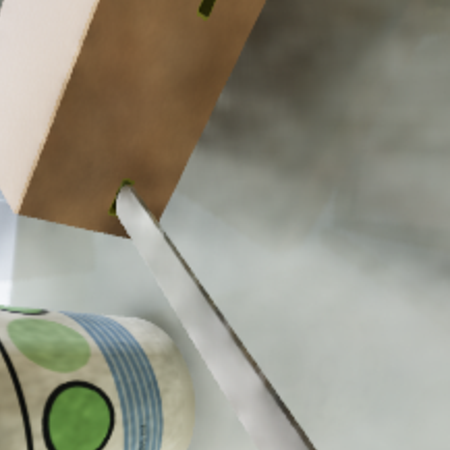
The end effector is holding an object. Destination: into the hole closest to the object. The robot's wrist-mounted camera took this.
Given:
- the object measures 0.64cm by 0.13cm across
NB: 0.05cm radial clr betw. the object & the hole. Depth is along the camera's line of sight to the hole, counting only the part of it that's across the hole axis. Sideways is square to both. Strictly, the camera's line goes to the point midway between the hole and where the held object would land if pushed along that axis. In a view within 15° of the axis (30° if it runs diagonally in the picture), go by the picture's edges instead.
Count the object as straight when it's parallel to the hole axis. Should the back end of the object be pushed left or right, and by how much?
Right, 5°
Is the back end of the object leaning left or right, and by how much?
Left, 5°
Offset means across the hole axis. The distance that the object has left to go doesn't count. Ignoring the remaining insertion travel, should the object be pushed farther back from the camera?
Yes.
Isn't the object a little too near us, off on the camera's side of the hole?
Yes
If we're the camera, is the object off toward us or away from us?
toward us
